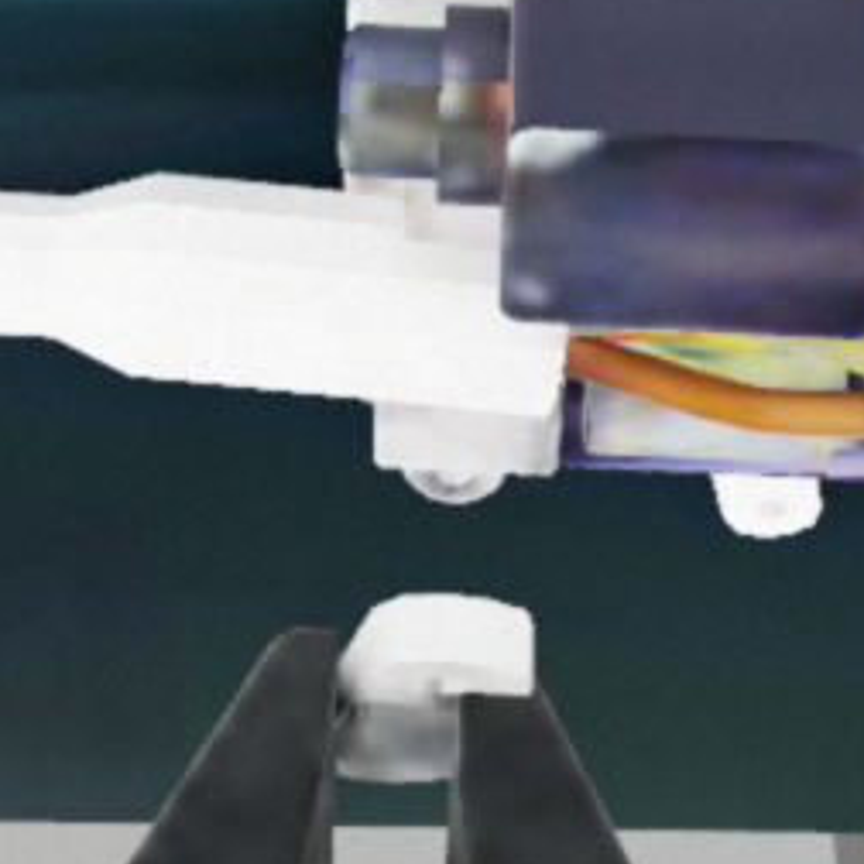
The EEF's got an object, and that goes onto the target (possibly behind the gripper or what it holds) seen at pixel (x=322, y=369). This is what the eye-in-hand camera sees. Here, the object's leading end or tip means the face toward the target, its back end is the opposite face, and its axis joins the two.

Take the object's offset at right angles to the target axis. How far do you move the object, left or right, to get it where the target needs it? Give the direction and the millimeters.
7 mm left
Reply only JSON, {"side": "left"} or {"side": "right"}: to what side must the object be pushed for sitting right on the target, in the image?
{"side": "left"}
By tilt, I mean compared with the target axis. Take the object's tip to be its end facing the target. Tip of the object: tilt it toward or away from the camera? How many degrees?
Away, 14°
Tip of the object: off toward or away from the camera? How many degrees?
Toward, 14°
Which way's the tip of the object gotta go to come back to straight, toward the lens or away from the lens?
Away
